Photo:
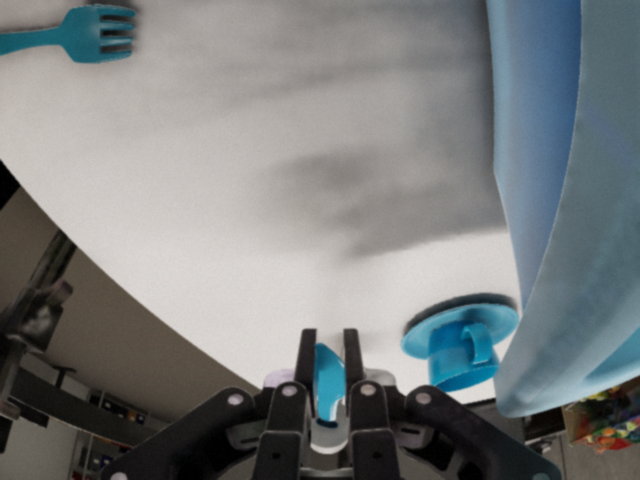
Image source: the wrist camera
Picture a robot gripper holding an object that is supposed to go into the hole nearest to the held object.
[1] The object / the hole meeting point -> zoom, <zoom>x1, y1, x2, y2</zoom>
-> <zoom>280, 360, 380, 460</zoom>
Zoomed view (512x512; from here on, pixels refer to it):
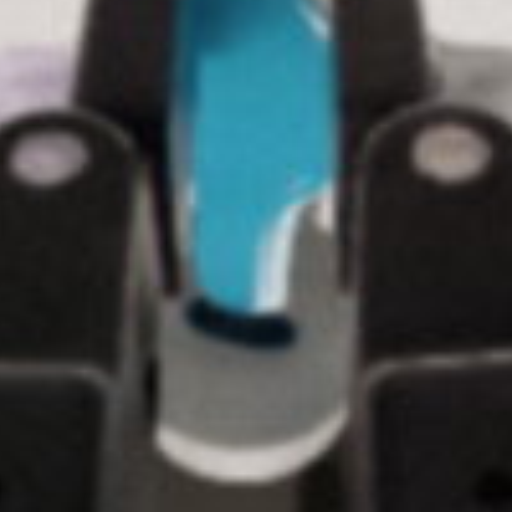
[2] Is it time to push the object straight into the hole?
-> Not yet. Tilt the object's rear end 6 degrees toward the bottom of the picture, pivoting on its leading end. Move the object 1.8 mm toward the bottom of the picture. Then guide it straight in.
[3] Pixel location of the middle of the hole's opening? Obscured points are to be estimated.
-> [240, 323]
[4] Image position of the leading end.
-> [242, 305]
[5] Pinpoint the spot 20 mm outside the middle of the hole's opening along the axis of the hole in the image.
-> [238, 295]
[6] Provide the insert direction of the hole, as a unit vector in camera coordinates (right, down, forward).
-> [0.03, 0.68, 0.74]
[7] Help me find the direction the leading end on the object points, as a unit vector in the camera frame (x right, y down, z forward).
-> [0.01, 0.75, 0.67]
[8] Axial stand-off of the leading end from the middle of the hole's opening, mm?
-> Hard to tell when looking along the axis: probably 0 to 18 mm. A side view would help.
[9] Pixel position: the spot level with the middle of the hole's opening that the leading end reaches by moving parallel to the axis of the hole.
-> [242, 310]
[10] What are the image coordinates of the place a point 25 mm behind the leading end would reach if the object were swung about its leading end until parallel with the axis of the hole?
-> [240, 266]
